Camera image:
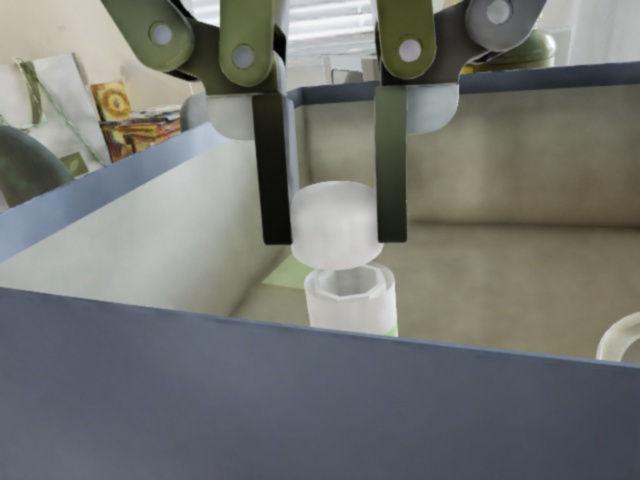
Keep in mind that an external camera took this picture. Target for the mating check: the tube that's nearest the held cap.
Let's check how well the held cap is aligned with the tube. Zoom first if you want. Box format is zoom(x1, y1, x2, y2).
zoom(290, 160, 470, 340)
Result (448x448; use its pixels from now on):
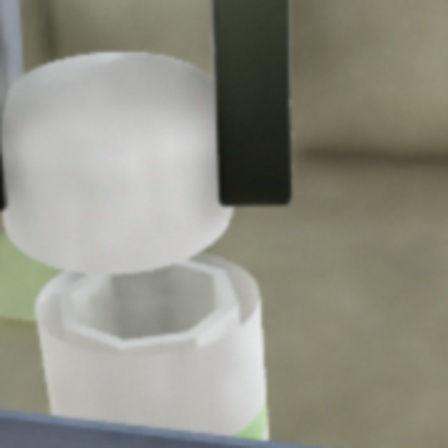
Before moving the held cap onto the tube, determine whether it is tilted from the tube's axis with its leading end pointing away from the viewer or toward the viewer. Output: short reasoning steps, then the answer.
If it were straight, the held cap would be seen about 65° from end-on
It's seen about 57° from end-on
Its tail end leans 65 - 57 = 8° toward the viewer, so its leading end points away from the viewer
So: away
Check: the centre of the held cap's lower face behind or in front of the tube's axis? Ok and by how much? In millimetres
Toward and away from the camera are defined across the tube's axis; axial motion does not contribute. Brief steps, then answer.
Leading end at (117, 210), tube at (146, 297)
Gap along the axis ≈ 7.6 mm
Pushed straight on, it lands at (123, 272)
Its miss has a component of 27.5 px away from the viewer
Scale that way ≈ 4.48 px/mm
Offset = 27.5 / 4.48 = 6.1 mm
So: 6.1 mm behind
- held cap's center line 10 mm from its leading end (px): (109, 130)
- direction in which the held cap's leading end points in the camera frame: [0.10, 0.84, 0.54]
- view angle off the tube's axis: 60°
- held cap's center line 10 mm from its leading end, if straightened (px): (108, 124)
